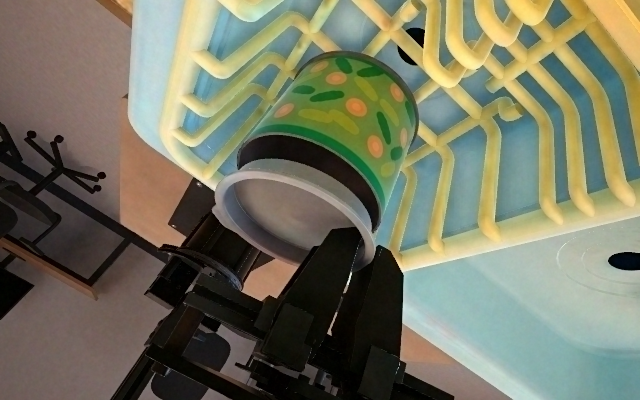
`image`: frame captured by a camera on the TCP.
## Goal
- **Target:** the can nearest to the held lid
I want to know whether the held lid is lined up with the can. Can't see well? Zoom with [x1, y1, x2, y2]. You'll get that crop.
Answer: [210, 50, 430, 270]
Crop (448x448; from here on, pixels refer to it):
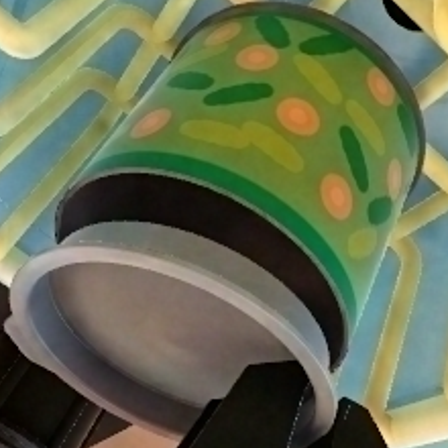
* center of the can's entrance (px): (195, 295)
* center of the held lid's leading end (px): (185, 327)
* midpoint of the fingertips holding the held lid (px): (306, 396)
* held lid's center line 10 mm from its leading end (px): (166, 367)
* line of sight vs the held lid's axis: 59 degrees
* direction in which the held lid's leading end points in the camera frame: [0.33, -0.76, 0.56]
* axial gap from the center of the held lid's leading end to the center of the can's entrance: 5.3 mm
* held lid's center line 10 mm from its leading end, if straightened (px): (163, 366)
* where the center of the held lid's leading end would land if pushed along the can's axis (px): (196, 307)
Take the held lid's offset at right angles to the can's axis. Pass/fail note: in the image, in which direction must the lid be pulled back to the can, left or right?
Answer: Left
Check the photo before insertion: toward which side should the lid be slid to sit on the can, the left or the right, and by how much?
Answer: The left, 1.5 mm
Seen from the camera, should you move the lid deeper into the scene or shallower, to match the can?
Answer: Shallower
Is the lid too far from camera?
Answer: Yes
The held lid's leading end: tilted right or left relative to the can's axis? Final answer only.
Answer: left
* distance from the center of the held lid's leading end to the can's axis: 4.1 mm
